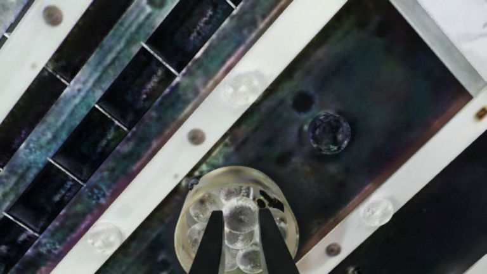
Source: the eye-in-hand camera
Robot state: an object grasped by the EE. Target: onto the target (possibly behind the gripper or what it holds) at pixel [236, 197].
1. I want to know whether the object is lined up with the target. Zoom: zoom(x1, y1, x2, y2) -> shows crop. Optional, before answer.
zoom(190, 150, 290, 250)
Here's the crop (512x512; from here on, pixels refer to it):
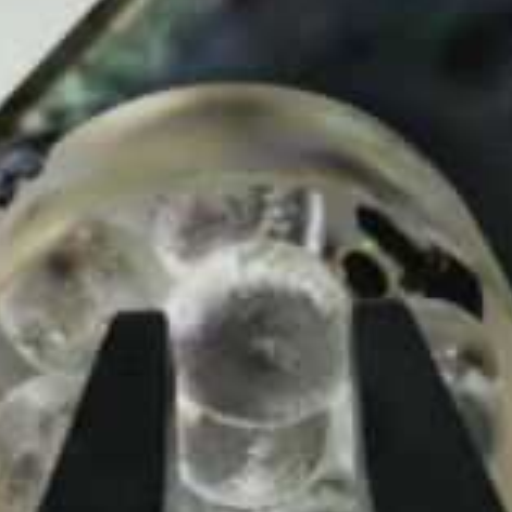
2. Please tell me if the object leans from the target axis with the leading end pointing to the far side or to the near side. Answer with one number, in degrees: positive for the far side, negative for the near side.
1
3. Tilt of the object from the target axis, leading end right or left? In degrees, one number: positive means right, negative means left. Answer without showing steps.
0
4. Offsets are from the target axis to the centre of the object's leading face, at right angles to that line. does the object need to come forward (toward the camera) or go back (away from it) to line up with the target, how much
back, 1.8 mm
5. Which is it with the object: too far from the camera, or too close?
Too close to the camera, 1.8 mm.
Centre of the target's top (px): [240, 245]
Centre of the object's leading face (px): [260, 328]
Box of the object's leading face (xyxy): [158, 236, 361, 417]
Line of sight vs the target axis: 27°
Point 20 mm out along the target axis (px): [249, 364]
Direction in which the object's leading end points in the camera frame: [-0.04, -0.28, 0.96]
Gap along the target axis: 17.9 mm
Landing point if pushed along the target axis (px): [251, 225]
